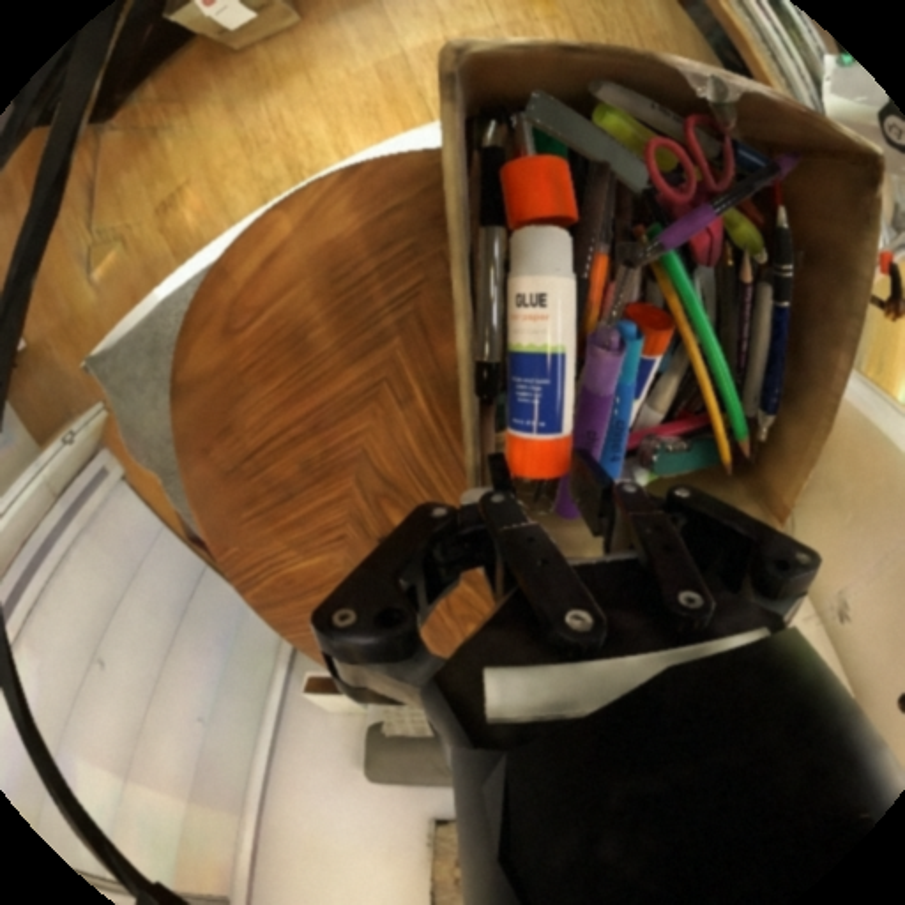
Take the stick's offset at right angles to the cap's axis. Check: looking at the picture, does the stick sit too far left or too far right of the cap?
Too far left

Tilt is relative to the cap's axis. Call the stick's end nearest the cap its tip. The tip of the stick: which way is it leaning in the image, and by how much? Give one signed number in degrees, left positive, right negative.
-6°

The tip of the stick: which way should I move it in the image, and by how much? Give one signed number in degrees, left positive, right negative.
6°

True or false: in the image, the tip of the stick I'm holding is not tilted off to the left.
True

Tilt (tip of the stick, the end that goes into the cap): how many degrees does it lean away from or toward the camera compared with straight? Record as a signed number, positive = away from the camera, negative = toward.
5°

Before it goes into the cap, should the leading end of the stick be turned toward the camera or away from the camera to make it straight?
toward

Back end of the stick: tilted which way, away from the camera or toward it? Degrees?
Toward the camera, 5°
